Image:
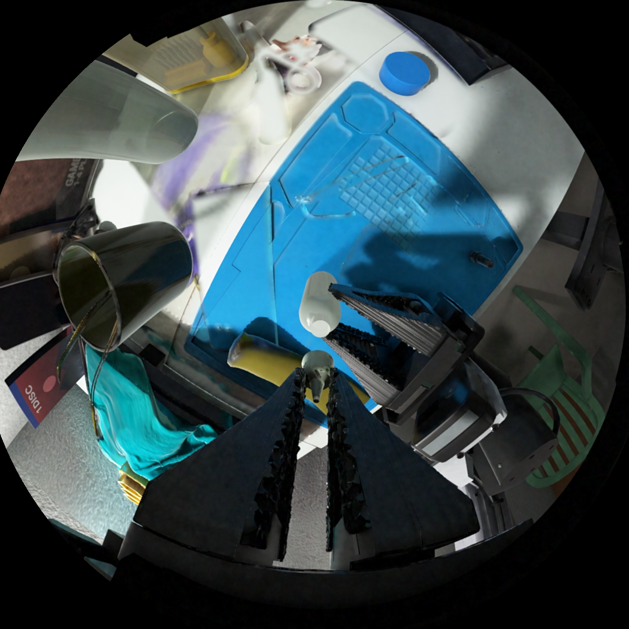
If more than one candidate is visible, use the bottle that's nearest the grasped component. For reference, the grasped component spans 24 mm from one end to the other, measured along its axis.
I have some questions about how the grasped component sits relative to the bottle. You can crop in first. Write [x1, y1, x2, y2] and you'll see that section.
[250, 270, 390, 410]
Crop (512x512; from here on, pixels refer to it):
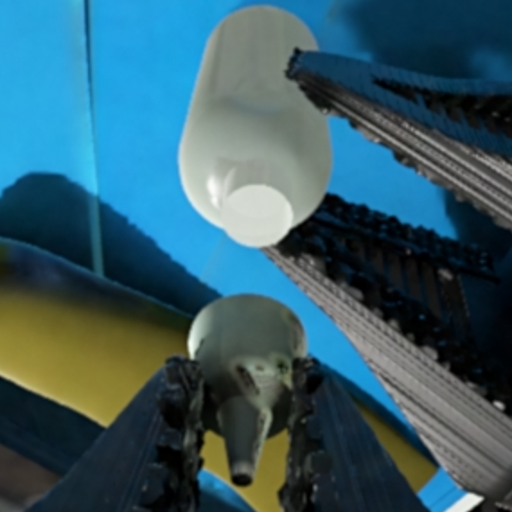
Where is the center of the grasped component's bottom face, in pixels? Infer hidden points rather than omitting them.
(248, 340)
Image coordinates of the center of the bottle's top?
(256, 216)
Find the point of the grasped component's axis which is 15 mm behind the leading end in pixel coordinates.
(244, 422)
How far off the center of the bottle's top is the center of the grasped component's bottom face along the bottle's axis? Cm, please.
2.68 cm
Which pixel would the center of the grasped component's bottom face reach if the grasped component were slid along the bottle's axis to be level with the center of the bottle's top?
(254, 232)
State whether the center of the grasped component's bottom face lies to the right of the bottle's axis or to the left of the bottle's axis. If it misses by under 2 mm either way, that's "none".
none
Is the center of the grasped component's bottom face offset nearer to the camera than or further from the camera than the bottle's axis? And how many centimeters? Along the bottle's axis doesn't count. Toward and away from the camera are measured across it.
0.29 cm further
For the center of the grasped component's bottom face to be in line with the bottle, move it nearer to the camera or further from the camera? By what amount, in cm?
0.29 cm nearer
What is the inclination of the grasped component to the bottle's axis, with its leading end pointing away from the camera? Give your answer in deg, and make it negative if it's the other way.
-0.9
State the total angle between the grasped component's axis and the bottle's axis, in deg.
0.9
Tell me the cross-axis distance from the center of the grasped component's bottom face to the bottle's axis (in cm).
0.29
